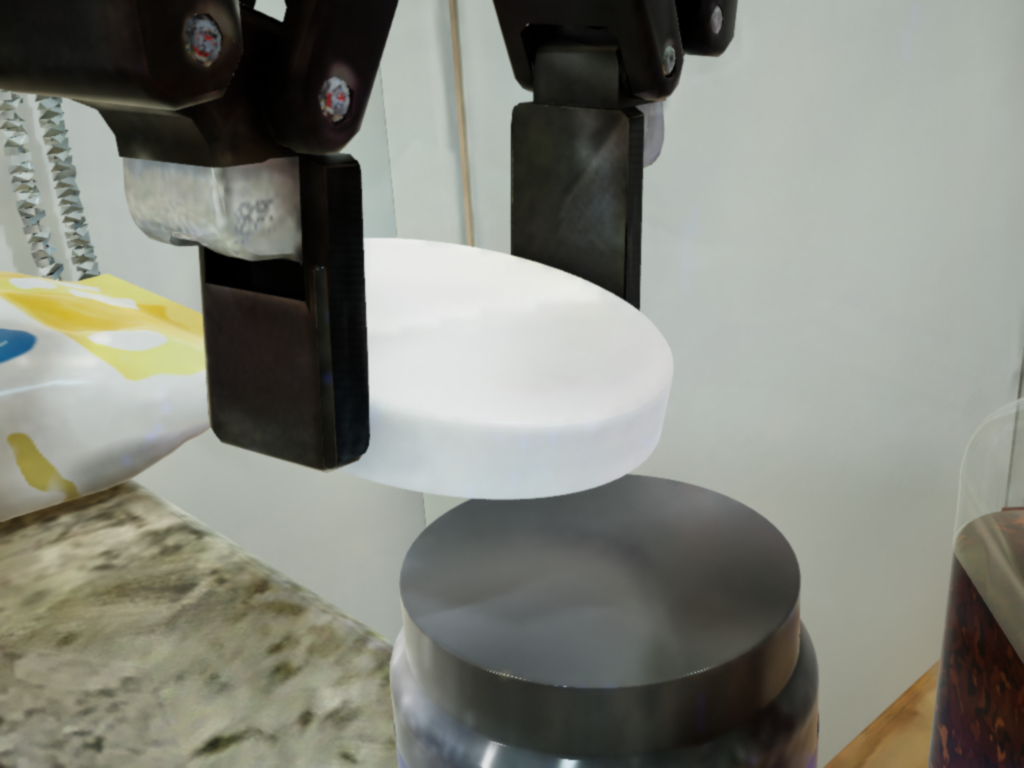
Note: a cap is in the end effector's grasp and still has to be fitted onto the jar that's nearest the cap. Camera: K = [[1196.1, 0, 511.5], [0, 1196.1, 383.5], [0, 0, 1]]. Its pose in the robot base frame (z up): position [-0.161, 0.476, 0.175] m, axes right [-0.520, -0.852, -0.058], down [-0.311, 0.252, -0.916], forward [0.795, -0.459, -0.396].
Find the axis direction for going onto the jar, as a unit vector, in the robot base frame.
[0.00, 0.00, -1.00]
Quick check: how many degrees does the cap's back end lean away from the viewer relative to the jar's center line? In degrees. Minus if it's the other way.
-2
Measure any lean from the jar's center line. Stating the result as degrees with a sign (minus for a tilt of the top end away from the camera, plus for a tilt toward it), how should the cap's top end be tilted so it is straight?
-2°
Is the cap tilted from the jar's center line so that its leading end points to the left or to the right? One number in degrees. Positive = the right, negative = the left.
-13
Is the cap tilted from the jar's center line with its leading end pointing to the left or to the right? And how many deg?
Left, 13°
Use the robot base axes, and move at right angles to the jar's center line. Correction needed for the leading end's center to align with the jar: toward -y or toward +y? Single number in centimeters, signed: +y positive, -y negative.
-1.02
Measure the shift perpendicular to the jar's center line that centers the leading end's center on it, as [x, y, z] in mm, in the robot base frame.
[-23.6, -10.2, 0.0]
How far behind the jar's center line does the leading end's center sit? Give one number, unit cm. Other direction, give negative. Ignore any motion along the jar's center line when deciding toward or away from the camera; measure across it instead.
1.53
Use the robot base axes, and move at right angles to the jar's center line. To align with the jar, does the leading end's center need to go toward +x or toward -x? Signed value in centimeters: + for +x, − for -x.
-2.36
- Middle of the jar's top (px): (596, 562)
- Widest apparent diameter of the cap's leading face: 442 px
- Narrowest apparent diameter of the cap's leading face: 191 px
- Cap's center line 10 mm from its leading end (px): (455, 323)
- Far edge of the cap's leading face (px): (452, 303)
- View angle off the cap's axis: 65°
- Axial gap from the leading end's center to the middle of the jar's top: 2.33 cm
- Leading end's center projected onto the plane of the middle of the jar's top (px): (457, 519)
